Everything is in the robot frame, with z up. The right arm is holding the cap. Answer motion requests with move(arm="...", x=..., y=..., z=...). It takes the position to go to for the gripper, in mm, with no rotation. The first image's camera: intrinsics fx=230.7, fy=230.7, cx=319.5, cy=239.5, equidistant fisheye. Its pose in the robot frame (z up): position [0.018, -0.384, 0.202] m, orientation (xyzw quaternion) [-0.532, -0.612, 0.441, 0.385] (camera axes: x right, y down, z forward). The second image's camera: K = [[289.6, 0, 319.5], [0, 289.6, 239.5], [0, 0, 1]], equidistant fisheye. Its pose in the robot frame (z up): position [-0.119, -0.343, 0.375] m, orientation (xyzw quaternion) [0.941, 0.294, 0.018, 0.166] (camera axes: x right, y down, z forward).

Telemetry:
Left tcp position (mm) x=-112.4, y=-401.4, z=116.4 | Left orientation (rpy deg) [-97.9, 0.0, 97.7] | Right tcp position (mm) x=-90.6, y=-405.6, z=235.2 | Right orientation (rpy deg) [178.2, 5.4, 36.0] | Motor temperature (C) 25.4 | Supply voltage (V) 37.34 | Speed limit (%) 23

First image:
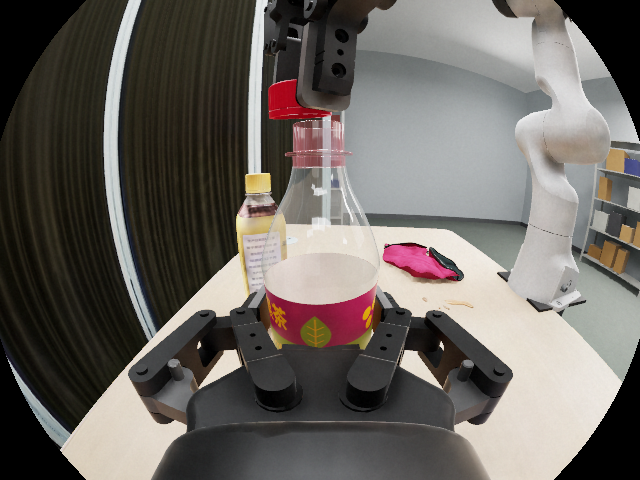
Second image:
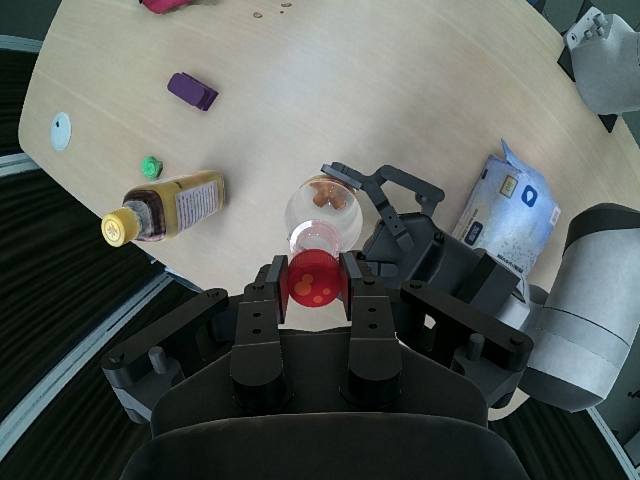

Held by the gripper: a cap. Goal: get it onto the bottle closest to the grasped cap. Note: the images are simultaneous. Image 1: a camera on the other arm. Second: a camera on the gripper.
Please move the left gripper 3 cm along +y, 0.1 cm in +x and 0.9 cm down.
move(arm="left", x=-111.4, y=-371.4, z=107.4)
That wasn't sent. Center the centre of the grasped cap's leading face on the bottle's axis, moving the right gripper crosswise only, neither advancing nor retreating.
move(arm="right", x=-96.0, y=-397.9, z=235.2)
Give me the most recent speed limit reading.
23%
